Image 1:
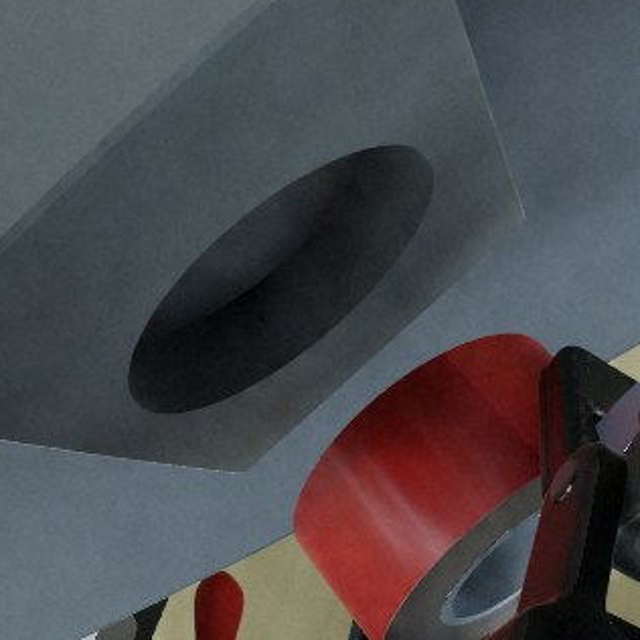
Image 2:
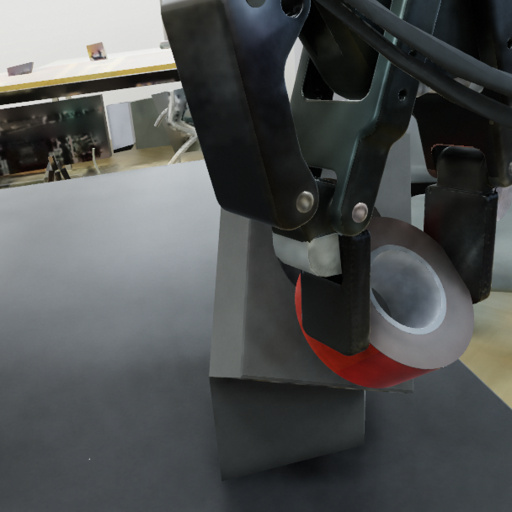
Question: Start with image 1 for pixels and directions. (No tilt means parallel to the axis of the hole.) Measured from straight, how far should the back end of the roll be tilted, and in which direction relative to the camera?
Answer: 15°, away from the camera
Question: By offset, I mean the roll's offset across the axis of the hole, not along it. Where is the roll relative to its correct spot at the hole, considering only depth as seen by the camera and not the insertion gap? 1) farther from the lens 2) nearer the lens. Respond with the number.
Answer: 1
